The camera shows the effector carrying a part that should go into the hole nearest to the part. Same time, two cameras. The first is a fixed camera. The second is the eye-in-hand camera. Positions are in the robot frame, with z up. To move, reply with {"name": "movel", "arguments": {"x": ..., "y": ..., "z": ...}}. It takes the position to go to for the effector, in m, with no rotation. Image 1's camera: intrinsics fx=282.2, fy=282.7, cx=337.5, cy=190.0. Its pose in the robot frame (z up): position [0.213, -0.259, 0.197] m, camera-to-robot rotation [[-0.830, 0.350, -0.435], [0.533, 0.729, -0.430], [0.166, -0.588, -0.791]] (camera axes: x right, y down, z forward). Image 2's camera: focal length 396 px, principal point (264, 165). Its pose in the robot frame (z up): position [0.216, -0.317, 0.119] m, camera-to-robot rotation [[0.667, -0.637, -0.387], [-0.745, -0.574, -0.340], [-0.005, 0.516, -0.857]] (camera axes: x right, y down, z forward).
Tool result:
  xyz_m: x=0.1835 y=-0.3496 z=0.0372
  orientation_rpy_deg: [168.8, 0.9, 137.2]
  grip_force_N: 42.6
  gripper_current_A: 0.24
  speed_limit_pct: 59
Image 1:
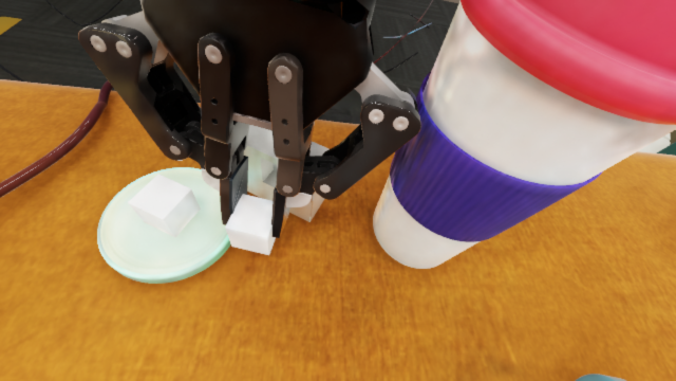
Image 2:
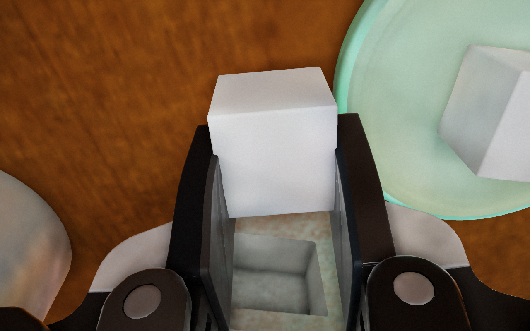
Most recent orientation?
[168.8, 0.9, 137.2]
